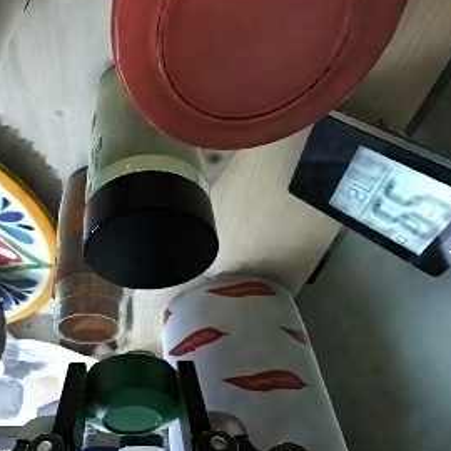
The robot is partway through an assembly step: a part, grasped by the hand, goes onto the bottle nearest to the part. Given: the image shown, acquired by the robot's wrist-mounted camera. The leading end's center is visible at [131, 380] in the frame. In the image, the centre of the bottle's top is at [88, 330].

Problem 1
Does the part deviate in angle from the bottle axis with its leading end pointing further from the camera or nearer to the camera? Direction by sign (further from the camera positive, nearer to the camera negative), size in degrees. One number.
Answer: 11.8
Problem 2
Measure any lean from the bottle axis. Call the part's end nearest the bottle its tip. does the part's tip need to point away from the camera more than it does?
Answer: no
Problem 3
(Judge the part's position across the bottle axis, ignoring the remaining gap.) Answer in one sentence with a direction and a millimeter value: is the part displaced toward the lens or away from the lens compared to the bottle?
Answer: It is displaced 11 mm toward the lens.
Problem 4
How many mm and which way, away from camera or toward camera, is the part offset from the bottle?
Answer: 11 mm toward the camera.
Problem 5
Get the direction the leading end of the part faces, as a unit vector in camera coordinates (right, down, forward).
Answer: [-0.02, -0.61, 0.79]
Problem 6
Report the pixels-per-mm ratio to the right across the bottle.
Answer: 2.0
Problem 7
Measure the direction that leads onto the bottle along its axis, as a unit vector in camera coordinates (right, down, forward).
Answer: [-0.01, -0.76, 0.65]
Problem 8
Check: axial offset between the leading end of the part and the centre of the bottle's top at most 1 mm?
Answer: No
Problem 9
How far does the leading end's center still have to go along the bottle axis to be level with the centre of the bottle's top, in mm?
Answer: 28 mm
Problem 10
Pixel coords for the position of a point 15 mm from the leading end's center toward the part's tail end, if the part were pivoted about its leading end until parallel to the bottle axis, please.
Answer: [132, 418]
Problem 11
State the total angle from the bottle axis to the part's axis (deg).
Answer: 11.8°
